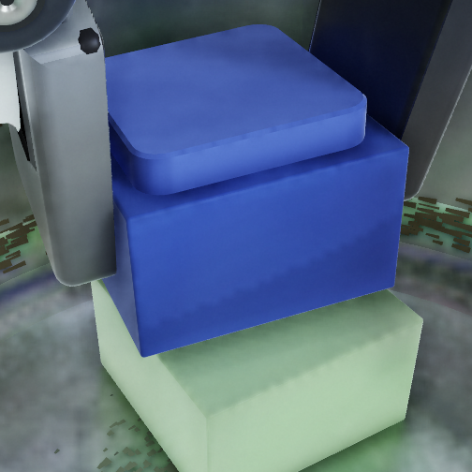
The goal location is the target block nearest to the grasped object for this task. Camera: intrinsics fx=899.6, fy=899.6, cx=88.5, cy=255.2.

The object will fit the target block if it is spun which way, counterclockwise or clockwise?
counterclockwise

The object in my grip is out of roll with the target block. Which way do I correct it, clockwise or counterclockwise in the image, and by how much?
Counterclockwise, by 9.4°.

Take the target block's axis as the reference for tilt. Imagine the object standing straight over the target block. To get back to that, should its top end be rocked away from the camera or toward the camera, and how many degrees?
Toward the camera, 3.8 degrees.

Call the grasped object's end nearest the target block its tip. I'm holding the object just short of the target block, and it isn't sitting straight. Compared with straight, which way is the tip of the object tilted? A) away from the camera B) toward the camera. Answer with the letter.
B

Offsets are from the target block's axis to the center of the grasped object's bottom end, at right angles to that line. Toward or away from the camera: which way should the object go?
Toward the camera

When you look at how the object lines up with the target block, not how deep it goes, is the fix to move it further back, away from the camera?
No

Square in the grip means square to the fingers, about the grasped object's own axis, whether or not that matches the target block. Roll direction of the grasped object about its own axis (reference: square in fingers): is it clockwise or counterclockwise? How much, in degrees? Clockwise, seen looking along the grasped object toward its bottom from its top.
1.4 degrees counterclockwise

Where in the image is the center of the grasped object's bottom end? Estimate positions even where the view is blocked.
(218, 249)

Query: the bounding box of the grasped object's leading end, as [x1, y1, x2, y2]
[69, 165, 395, 360]

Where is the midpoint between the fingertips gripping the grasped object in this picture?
(212, 184)

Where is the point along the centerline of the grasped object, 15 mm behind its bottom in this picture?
(214, 148)

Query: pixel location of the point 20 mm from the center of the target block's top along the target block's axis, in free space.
(249, 166)

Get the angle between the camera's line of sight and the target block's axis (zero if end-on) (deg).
47.6

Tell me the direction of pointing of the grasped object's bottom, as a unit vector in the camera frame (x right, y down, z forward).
[0.12, 0.81, 0.58]

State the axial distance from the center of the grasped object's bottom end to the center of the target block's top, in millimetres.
6.5

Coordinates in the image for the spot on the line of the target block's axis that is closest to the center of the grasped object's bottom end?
(247, 253)

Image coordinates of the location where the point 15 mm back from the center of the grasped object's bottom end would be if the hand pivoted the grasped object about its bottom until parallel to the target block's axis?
(218, 152)

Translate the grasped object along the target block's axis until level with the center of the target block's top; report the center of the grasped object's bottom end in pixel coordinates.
(218, 287)
